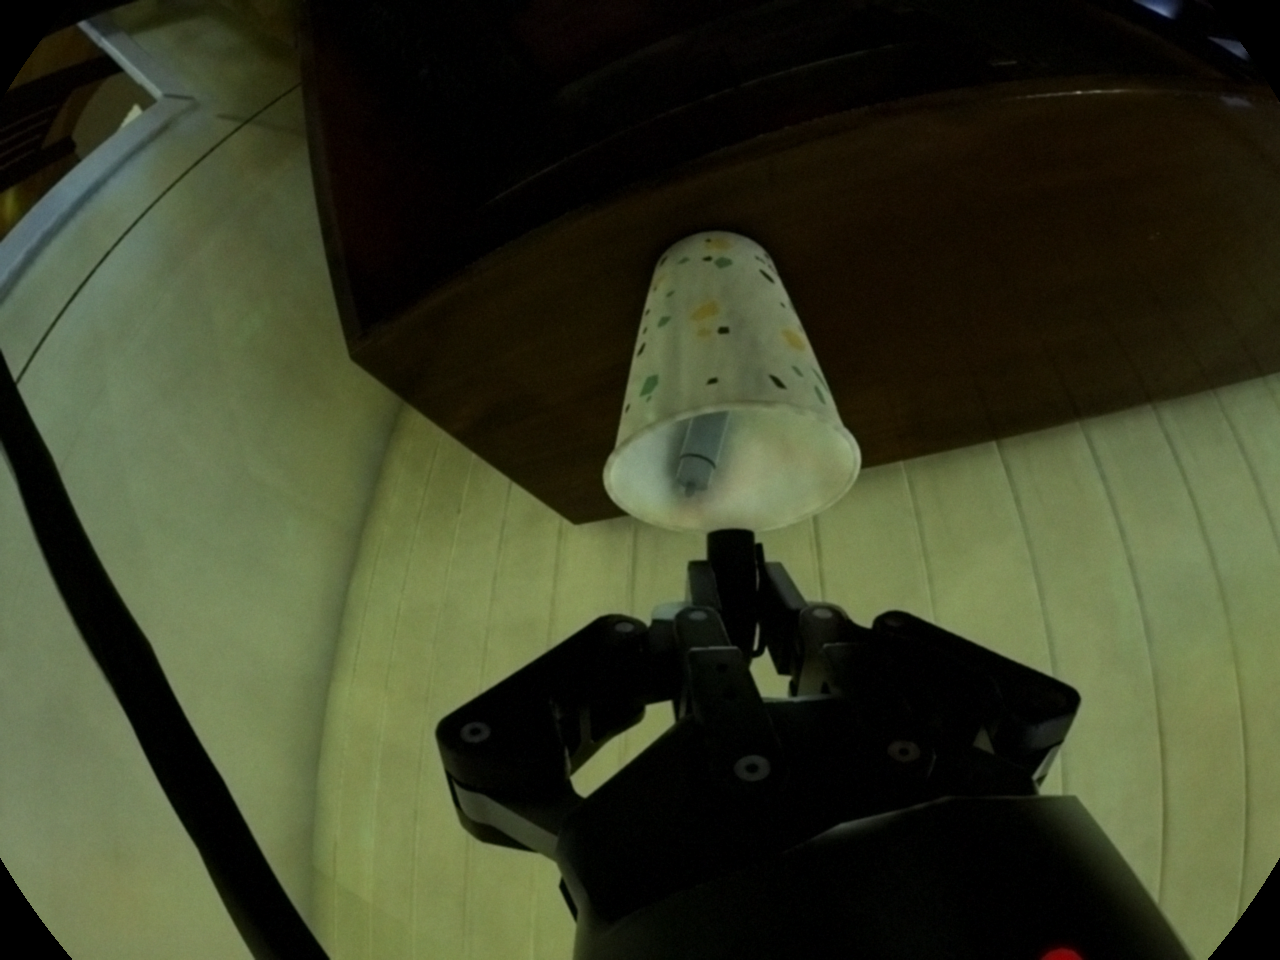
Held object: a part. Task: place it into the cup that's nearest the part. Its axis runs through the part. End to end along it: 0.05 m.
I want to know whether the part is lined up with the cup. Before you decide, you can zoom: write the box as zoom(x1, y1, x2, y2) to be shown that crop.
zoom(510, 320, 900, 710)
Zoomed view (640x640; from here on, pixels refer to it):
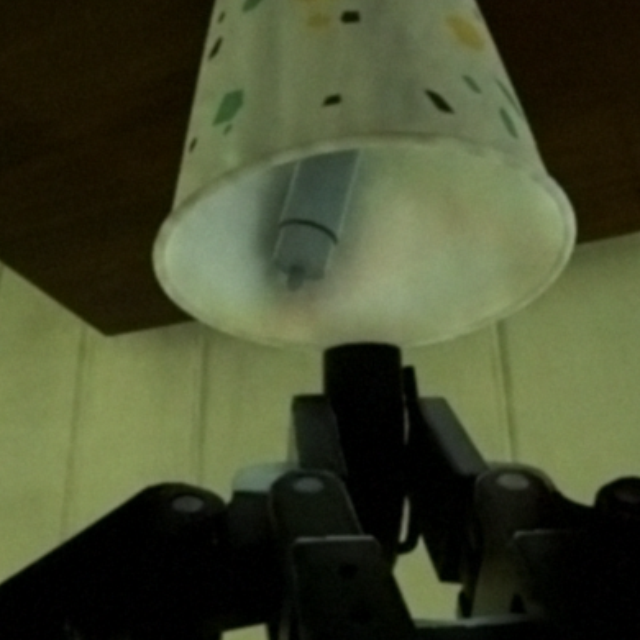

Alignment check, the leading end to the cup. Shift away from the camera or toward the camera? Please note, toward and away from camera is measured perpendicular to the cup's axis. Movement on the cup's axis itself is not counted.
toward

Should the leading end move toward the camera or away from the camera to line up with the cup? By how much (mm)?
toward, 9 mm

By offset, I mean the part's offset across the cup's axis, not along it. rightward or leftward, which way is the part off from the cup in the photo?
leftward

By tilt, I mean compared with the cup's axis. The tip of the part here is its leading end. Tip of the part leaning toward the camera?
Yes

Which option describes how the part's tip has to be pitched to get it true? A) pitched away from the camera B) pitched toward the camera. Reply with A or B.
A

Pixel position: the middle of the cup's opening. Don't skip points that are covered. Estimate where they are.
(364, 267)

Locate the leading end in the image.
(361, 352)

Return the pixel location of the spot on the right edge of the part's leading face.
(401, 351)

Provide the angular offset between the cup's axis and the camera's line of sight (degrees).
61°

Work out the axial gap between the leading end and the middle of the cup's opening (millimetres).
15 mm

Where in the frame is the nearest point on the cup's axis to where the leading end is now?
(367, 334)

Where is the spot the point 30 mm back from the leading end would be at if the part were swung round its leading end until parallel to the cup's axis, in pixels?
(365, 490)

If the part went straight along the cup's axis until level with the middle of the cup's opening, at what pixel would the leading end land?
(359, 289)

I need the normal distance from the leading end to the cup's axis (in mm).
10 mm
